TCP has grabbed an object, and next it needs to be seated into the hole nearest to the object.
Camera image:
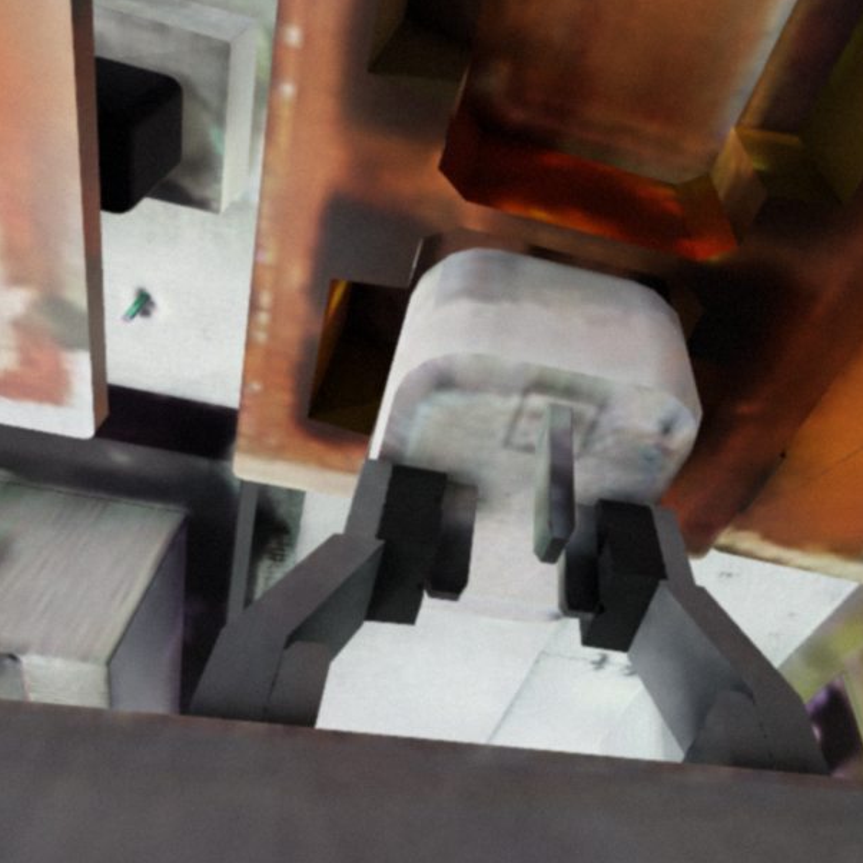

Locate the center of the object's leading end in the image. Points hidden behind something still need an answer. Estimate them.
[517, 389]
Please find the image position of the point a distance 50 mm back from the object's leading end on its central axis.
[503, 630]
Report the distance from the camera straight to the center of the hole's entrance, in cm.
16.1 cm
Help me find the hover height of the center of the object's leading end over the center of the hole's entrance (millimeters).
1.2 mm
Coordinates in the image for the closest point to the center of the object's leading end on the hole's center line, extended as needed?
[518, 400]
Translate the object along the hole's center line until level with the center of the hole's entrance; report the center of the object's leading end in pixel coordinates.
[517, 385]
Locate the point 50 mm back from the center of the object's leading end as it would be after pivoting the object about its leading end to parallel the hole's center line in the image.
[498, 630]
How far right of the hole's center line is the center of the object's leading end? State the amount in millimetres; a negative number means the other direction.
-0.4
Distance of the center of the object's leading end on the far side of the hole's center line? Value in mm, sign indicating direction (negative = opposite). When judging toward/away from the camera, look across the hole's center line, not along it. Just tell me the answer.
-3.4
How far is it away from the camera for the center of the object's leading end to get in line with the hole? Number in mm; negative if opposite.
3.4
